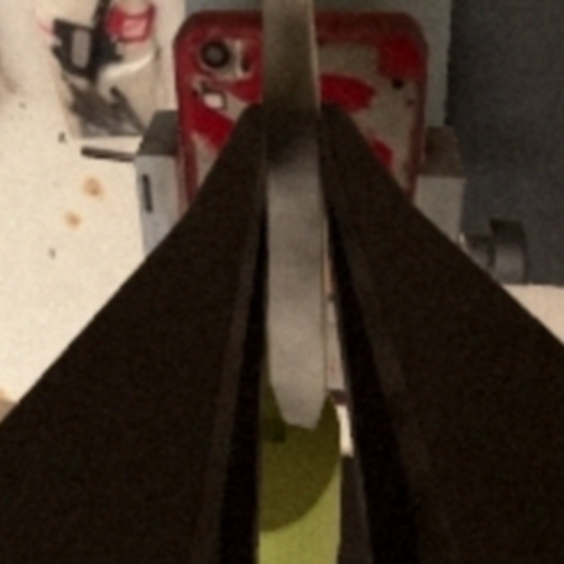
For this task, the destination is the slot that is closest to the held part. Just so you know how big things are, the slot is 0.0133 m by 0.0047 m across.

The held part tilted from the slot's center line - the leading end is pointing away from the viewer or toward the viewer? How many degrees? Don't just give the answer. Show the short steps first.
Leading end at (300, 419)
50 mm back along its center line: (293, 220)
If it were straight, that would be at (299, 224)
The difference has a component of 4.4 px away from the viewer
At about 4.4 px/mm, that's 4.4 / 4.4 = 1.0 mm
Its back end leans asin(1.0 / 50) = 1° that way, so its leading end points toward the viewer
Answer: Toward, 1 deg
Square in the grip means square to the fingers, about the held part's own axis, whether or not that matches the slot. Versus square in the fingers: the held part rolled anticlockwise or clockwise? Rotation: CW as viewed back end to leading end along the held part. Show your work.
Across its leading end, its midline runs from (283, 415) to (318, 424)
Square in the fingers, that would run from (282, 420) to (318, 419)
So it's rolled about 14° clockwise
Answer: Clockwise
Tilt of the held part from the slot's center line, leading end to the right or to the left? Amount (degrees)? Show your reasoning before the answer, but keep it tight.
Leading end at (300, 419)
50 mm back along its center line: (293, 220)
If it were straight, that would be at (299, 224)
The difference has a component of 5.3 px to the left
At about 5.57 px/mm, that's 5.3 / 5.57 = 1.0 mm
Its back end leans asin(1.0 / 50) = 1° that way, so its leading end points to the right
Answer: Right, 1 deg
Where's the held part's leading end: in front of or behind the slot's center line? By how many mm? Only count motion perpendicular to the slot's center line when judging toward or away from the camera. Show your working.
Leading end at (300, 419), slot at (256, 428)
Gap along the axis ≈ 8.0 mm
Pushed straight in, it lands at (300, 446)
Its miss has a component of 19.7 px toward the viewer
Scale that way ≈ 5.33 px/mm
Offset = 19.7 / 5.33 = 3.7 mm
Answer: In front, 3.7 mm
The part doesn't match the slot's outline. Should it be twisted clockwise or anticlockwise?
anticlockwise
